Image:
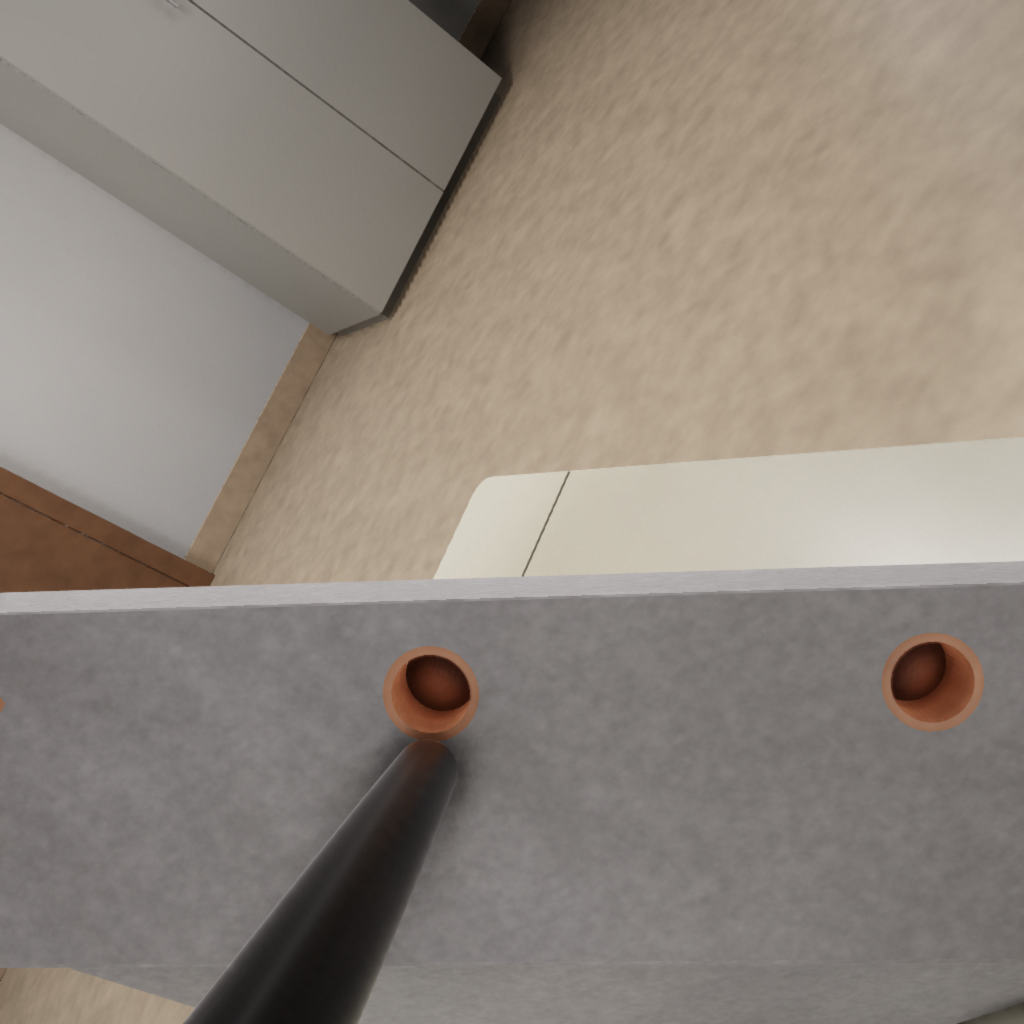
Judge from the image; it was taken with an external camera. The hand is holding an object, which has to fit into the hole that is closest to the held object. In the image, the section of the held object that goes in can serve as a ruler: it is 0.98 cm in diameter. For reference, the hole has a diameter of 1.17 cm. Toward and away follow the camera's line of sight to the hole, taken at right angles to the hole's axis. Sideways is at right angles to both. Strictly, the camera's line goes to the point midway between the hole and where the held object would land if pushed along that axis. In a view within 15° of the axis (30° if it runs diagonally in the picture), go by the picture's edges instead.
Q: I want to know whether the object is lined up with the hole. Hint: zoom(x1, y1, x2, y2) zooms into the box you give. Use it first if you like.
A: zoom(160, 610, 530, 980)
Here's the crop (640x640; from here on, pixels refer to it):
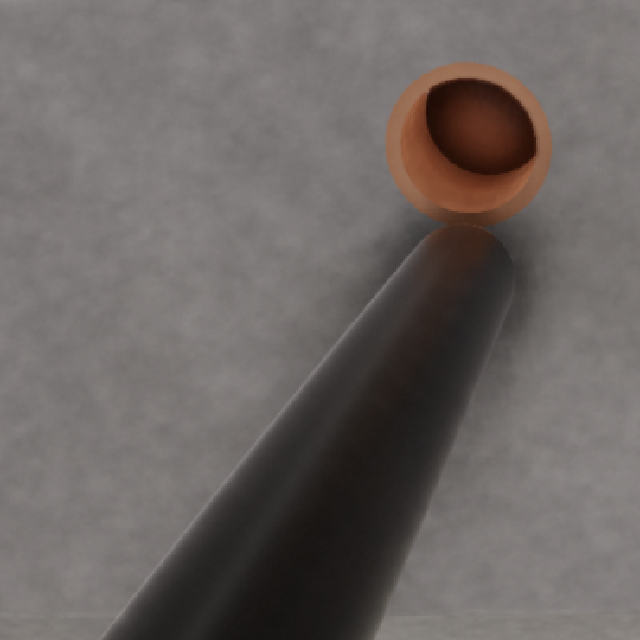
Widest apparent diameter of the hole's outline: 137 px
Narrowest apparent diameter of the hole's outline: 133 px
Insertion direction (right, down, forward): [0.07, -0.07, 0.99]

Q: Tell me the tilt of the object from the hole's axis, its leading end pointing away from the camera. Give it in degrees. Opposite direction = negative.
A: 0
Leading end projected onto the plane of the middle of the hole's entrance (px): x=467, y=267
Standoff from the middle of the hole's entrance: 1.5 mm
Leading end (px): x=464, y=273

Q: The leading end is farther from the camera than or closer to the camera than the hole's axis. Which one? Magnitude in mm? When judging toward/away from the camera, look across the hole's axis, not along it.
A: 9.5 mm farther
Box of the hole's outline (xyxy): [400, 77, 536, 212]
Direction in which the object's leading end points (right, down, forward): [0.09, -0.06, 0.99]
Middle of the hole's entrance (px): x=468, y=145
